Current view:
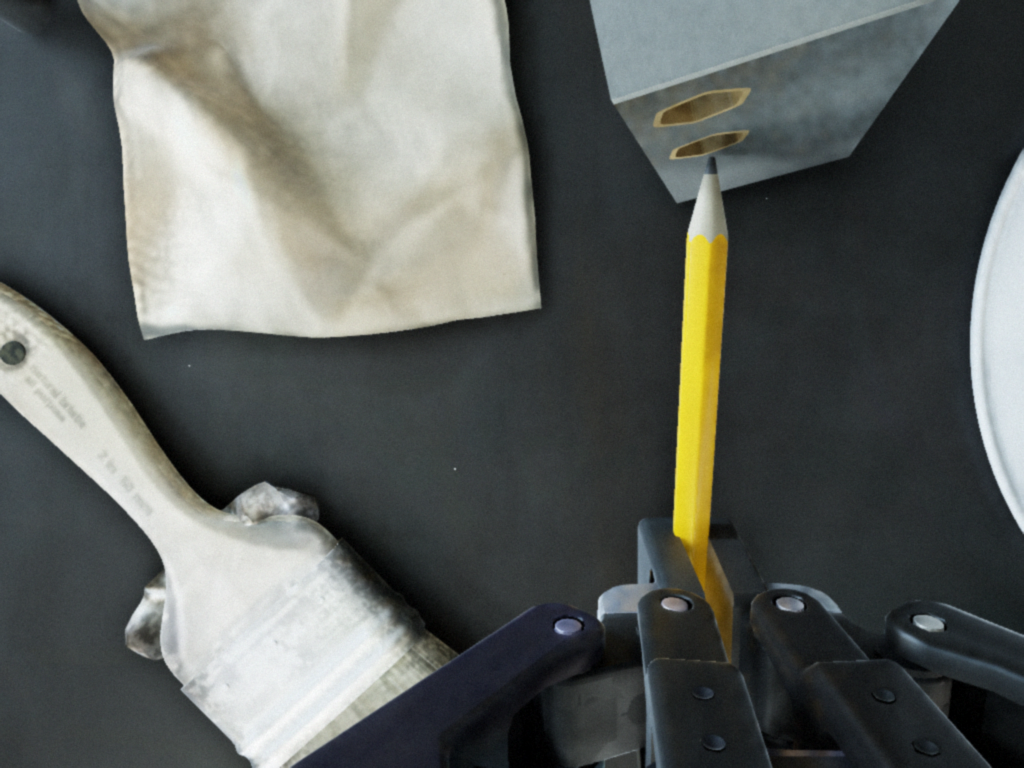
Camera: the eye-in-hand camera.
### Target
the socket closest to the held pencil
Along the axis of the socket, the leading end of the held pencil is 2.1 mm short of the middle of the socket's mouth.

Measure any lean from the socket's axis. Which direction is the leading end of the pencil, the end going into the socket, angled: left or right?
right
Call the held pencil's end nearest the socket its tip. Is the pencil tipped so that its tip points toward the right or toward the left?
Its tip points toward the right.
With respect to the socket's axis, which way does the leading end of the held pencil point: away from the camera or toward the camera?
toward
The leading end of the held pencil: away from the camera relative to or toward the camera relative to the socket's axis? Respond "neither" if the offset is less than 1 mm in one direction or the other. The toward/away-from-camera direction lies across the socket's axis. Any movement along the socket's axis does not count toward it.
neither
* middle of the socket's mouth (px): x=708, y=145
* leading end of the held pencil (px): x=711, y=156
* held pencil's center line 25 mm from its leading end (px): x=704, y=293
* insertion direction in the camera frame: [-0.22, -0.98, -0.04]
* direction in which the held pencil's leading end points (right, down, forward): [-0.03, -0.95, -0.32]
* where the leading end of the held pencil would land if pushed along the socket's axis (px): x=709, y=144
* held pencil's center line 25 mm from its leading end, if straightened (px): x=740, y=292
